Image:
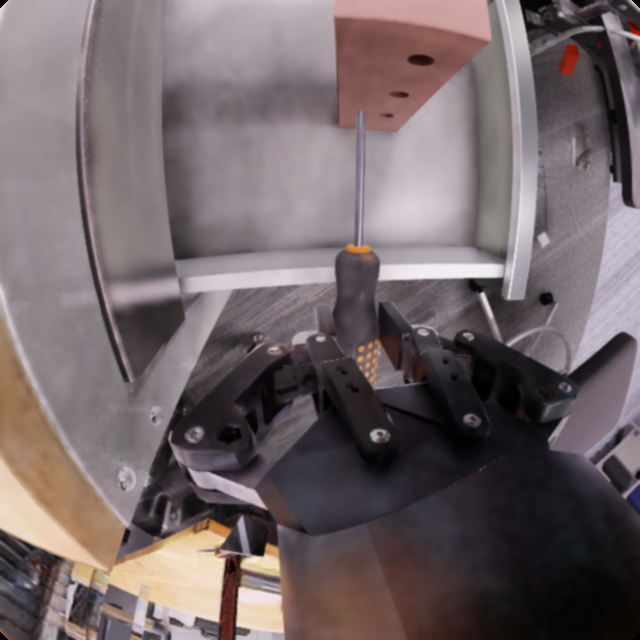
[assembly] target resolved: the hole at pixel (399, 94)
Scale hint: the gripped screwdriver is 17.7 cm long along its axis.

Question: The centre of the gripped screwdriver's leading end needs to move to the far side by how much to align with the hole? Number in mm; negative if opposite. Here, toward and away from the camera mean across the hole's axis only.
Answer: -4.2
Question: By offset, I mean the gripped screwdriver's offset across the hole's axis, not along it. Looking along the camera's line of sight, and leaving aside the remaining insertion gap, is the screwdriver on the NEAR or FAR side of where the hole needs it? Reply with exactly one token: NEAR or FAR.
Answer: FAR
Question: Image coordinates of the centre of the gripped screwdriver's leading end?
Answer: (361, 109)
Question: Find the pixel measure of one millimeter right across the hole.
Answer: 2.1
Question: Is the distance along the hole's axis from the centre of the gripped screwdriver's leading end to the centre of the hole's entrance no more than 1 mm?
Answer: no
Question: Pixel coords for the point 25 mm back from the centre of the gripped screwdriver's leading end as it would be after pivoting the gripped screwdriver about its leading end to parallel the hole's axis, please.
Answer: (359, 157)
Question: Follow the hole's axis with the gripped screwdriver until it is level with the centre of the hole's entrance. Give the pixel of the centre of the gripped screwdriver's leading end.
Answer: (361, 95)
